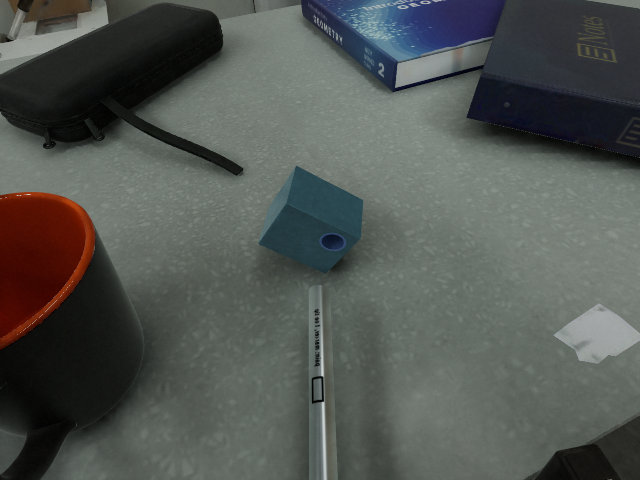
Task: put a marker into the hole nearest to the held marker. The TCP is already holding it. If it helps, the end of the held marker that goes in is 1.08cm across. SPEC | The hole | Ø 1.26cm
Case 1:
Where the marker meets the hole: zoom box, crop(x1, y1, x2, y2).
crop(220, 190, 420, 390)
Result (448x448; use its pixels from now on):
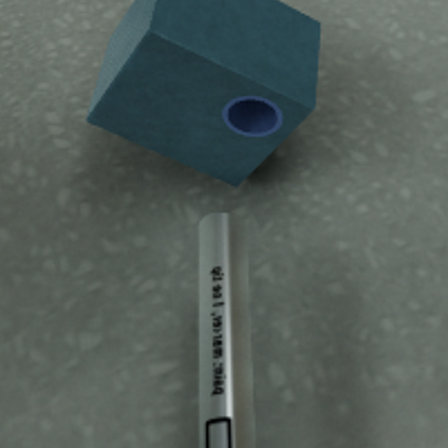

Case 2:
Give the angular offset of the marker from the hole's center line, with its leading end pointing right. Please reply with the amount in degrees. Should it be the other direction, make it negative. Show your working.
Leading end at [222, 222]
30 mm back along its center line: [225, 343]
If it were straight, that would be at [205, 341]
The difference has a component of 20.3 px right
At about 4.89 px/mm, that's 20.3 / 4.89 = 4.2 mm
Its back end leans asin(4.2 / 30) = 8° that way, so its leading end points left
=> -8
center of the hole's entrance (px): [252, 116]
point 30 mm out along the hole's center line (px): [240, 213]
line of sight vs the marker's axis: 55 degrees
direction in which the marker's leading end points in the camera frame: [-0.02, -0.75, 0.67]
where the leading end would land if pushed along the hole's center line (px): [237, 115]
